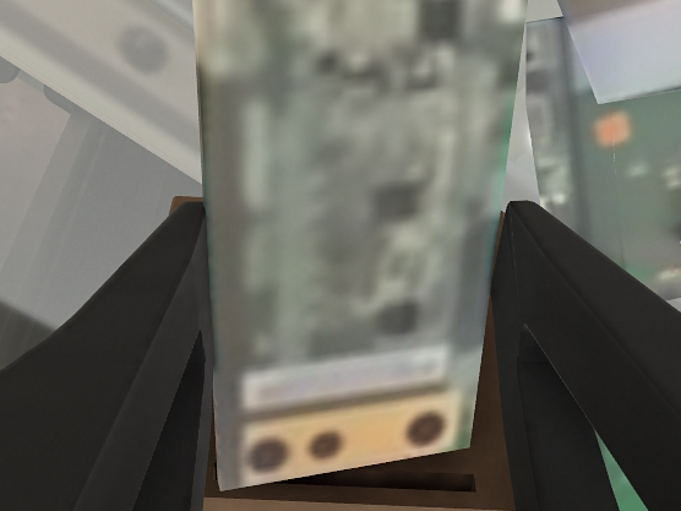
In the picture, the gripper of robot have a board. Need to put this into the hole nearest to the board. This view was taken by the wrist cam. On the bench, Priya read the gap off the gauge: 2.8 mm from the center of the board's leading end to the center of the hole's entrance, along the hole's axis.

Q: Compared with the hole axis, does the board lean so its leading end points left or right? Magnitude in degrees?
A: 2° right

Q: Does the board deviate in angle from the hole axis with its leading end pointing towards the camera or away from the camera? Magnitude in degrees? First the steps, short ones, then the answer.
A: Leading end at (346, 464)
50 mm back along its center line: (362, 101)
If it were straight, that would be at (372, 140)
The difference has a component of 44.6 px away from the camera
At about 5.2 px/mm, that's 44.6 / 5.2 = 8.6 mm
Its tail end leans asin(8.6 / 50) = 10° that way, so its leading end points towards the camera
Answer: 10° towards

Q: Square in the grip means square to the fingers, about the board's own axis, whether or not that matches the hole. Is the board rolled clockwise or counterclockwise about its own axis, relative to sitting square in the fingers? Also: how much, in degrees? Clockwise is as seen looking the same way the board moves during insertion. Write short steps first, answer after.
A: Across its leading end, its midline runs from (219, 486) to (466, 443)
Square in the fingers, that would run from (217, 464) to (475, 464)
So it's rolled about 14° counterclockwise
Answer: 14° counterclockwise

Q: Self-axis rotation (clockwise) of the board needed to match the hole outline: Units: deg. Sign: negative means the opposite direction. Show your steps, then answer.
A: Across its leading end, its midline runs from (219, 486) to (466, 443)
Matched to the hole, that would run from (218, 460) to (476, 468)
So it's rolled about 17° counterclockwise
Answer: 17
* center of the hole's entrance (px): (344, 477)
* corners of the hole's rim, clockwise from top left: (214, 462), (474, 474), (476, 492), (212, 480)
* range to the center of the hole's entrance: 12.9 cm
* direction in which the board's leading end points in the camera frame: [-0.02, 0.85, 0.52]
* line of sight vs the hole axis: 38°
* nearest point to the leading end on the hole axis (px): (345, 464)
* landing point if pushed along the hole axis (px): (345, 477)
